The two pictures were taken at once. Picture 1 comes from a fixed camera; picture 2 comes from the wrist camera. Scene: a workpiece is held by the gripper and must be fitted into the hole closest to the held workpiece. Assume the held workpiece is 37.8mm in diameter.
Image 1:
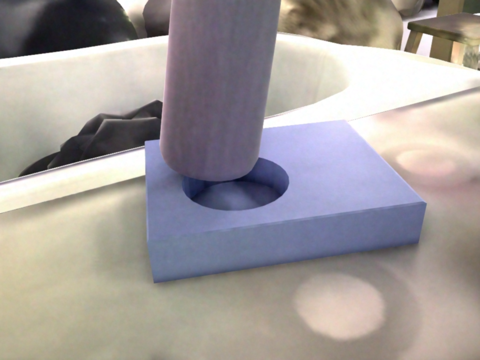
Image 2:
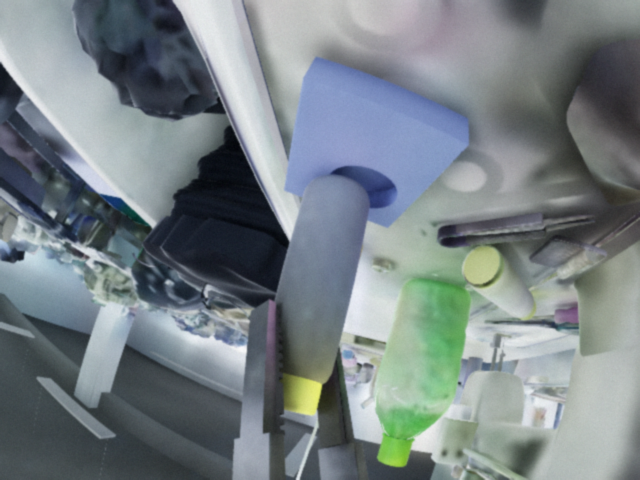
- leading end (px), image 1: (208, 157)
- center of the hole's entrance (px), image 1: (235, 180)
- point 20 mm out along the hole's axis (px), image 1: (233, 131)
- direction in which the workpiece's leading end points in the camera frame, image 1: [-0.13, 0.85, 0.52]
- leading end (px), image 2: (337, 196)
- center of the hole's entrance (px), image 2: (362, 188)
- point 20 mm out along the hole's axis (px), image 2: (353, 219)
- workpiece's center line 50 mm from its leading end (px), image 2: (318, 273)
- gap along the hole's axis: 4.9 mm
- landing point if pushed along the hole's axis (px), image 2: (339, 189)
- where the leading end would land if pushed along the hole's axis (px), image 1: (209, 168)
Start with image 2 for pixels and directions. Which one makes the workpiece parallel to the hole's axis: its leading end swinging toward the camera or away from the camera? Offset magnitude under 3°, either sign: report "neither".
toward
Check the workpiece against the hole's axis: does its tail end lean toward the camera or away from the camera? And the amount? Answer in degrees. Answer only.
toward, 9°
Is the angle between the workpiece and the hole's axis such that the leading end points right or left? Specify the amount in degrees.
left, 3°
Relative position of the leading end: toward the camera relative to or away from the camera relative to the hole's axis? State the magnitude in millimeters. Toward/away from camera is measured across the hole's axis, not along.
away, 7.0 mm
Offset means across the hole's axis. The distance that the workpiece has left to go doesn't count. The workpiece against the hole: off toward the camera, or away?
away
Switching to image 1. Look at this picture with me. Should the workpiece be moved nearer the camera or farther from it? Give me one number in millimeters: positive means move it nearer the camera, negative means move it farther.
+10.0 mm
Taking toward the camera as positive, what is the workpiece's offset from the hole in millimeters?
-10.0 mm
